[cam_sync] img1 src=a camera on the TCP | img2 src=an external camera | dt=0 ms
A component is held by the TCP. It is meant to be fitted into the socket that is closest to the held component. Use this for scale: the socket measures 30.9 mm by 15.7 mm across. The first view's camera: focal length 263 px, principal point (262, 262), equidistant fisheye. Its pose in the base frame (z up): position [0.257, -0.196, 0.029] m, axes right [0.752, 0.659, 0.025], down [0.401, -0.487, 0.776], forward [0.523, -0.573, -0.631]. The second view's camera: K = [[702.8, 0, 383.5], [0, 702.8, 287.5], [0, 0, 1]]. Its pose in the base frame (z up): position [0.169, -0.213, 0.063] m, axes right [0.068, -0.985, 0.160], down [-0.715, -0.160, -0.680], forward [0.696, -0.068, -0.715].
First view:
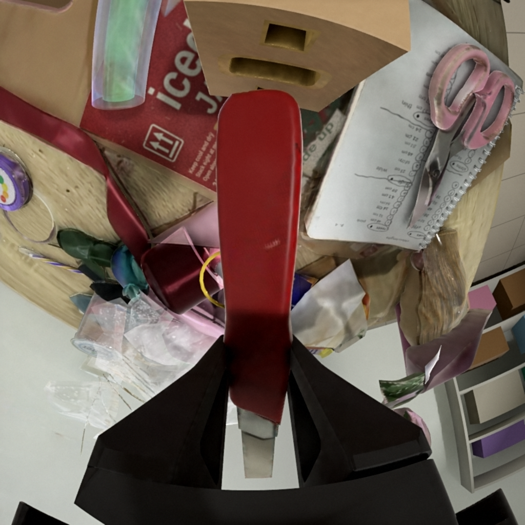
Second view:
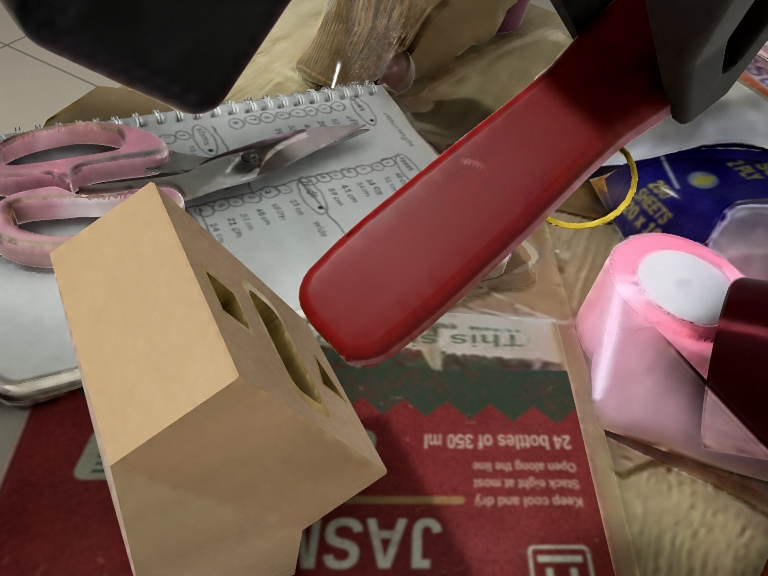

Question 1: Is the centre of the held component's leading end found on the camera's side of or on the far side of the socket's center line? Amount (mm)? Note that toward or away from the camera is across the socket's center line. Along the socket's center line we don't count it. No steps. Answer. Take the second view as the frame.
Camera's side, 1 mm

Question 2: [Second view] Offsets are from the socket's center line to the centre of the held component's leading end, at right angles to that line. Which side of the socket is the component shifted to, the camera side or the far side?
The camera side, 1 mm.

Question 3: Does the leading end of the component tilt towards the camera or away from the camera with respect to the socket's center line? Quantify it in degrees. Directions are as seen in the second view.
Towards, 3 deg

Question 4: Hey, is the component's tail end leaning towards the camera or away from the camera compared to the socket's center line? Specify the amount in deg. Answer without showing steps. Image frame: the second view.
Away, 3 deg

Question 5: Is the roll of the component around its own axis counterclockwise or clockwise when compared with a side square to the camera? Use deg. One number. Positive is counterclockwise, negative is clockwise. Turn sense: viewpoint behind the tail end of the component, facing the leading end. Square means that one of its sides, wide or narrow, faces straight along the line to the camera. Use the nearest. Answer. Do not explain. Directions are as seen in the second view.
-17

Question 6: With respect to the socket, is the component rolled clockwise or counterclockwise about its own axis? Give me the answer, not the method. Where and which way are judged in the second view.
Counterclockwise

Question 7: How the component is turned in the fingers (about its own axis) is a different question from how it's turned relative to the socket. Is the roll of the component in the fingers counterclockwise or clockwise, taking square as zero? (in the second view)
Counterclockwise

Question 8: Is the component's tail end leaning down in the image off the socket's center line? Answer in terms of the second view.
No

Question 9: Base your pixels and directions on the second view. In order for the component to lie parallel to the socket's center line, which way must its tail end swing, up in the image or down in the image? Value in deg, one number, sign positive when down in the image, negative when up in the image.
7
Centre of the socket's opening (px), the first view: (273, 71)
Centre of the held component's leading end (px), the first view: (260, 93)
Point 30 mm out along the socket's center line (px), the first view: (261, 152)
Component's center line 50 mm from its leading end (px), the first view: (258, 235)
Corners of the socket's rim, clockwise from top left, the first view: (228, 56), (324, 73), (311, 87), (229, 74)
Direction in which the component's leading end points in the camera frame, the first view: [0.01, -0.96, -0.28]
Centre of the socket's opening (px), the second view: (284, 345)
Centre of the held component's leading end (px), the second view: (323, 337)
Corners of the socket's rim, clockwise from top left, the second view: (244, 284), (275, 311), (325, 408), (295, 386)
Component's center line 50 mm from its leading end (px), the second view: (485, 194)
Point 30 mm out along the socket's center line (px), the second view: (390, 272)
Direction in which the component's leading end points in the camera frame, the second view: [-0.75, 0.66, -0.01]
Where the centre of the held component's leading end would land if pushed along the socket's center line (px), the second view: (292, 358)
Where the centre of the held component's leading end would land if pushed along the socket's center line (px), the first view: (263, 71)

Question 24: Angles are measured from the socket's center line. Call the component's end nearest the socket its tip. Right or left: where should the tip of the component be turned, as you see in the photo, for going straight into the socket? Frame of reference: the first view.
right

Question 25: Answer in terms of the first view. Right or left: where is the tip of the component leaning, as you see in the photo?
left
